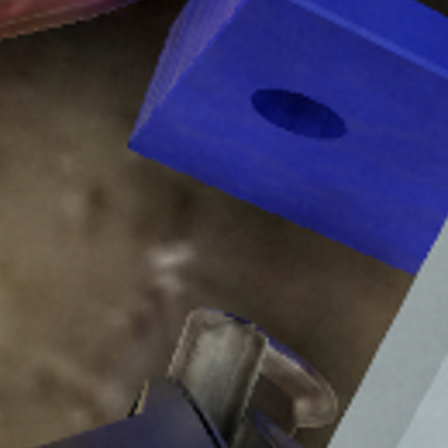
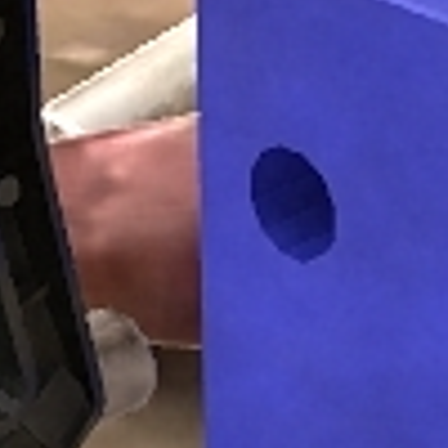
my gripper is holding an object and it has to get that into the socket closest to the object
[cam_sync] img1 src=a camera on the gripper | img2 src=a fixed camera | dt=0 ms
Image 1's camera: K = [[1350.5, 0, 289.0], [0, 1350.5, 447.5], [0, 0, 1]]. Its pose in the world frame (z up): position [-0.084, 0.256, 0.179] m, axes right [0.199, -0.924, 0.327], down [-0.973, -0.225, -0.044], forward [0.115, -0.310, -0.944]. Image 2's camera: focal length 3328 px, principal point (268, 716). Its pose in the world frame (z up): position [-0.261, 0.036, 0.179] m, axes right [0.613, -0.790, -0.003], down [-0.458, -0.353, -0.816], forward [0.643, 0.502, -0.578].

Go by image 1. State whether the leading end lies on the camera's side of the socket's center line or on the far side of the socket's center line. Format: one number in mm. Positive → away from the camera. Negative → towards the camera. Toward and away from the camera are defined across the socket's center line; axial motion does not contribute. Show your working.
Image 1: leading end at (231, 323), socket at (298, 114)
Image 2: leading end at (124, 355), socket at (292, 204)
Let g be the gap along the axis, d the offset away from image 1's camera, and s the offset to the right in image 1
s ≈ 0.7 mm
In image 1 it looks 25.2 mm out along the axis: 0.93 g + 0.38 d = 25.2
In image 2 it looks 6.3 mm across the axis (down is positive): 0.92 d + 0.38 s = 6.3
Solving: g = 24.4 mm, d = 6.6 mm
=> +6.6
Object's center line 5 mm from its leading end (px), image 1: (217, 361)
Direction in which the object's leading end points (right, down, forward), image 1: [0.32, -0.93, 0.16]
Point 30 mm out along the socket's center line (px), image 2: (63, 309)
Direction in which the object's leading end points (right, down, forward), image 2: [0.72, -0.40, 0.57]
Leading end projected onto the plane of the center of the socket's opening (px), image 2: (307, 269)
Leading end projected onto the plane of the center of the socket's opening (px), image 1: (296, 136)
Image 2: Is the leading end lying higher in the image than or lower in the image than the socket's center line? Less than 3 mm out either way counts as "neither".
Lower
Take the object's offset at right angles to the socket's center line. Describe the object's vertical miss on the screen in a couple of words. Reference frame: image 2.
Too far down
